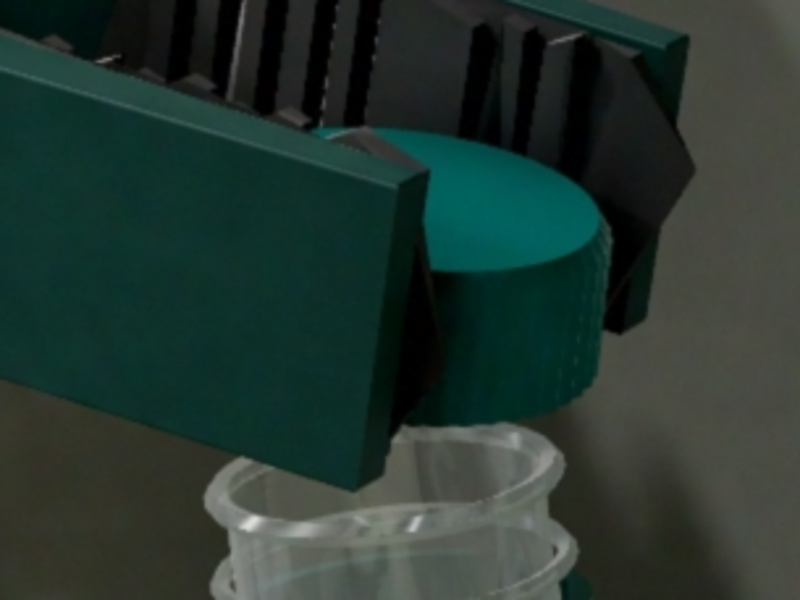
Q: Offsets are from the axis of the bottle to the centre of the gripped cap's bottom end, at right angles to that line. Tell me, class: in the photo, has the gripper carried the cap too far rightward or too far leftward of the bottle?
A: It has carried it too far rightward.
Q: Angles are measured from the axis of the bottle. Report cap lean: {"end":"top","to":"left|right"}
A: {"end":"top","to":"right"}
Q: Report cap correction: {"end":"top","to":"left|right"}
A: {"end":"top","to":"left"}
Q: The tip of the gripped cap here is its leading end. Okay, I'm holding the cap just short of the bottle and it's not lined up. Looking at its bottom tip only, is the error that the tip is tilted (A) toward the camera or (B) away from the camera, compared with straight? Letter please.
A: B
